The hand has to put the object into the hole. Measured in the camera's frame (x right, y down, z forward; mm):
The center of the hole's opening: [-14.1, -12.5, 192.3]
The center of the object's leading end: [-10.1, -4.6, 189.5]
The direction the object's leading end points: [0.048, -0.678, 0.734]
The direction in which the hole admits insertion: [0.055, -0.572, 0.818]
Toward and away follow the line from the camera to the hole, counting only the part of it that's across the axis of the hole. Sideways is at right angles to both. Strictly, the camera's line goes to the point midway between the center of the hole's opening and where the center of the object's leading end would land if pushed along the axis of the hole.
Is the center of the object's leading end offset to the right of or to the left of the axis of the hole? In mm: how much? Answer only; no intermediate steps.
right, 5.2 mm

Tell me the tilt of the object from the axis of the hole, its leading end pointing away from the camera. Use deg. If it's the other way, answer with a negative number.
-7.5

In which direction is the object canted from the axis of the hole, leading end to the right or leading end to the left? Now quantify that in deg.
left, 1.9°

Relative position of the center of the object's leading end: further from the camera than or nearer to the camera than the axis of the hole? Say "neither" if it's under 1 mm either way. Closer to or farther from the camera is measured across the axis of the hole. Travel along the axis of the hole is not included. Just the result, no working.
further
